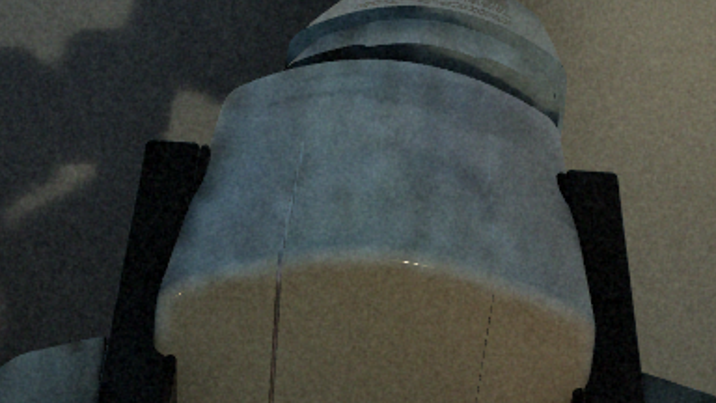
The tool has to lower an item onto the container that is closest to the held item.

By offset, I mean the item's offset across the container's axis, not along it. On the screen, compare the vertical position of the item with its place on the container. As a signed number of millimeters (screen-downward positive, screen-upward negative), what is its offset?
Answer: +3 mm
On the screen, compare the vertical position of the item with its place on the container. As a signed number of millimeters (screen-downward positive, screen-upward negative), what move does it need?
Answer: -3 mm
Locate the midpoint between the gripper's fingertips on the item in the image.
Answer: (379, 197)
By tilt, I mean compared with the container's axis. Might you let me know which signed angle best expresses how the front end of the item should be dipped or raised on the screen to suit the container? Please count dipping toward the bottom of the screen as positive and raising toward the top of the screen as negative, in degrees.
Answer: +16°
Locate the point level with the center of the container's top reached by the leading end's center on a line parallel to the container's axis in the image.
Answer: (390, 152)
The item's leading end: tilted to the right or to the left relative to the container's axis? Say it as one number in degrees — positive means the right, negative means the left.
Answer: -3
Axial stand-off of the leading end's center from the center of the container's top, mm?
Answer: Hard to tell when looking along the axis: about 0 to 15 mm. A side view would help.
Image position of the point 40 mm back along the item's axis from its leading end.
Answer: (380, 346)
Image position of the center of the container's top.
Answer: (413, 134)
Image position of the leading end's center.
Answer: (387, 162)
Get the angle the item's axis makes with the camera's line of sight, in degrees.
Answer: 29°
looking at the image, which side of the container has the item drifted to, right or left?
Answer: left
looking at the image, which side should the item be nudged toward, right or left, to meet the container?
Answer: right
